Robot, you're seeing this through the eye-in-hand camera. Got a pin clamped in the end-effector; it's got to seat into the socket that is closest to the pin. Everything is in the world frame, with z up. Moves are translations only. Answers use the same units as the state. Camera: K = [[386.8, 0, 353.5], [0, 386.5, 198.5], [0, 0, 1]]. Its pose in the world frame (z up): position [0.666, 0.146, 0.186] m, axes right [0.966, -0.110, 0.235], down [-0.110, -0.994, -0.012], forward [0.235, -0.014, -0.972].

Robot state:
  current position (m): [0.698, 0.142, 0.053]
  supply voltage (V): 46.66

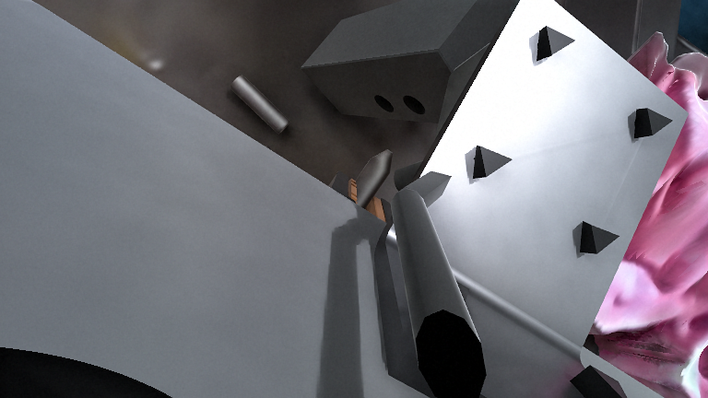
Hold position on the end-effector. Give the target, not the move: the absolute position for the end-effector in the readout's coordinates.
[0.698, 0.142, 0.053]

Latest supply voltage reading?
46.66 V

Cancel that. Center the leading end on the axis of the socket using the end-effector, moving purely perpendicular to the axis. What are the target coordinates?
[0.696, 0.144, 0.052]
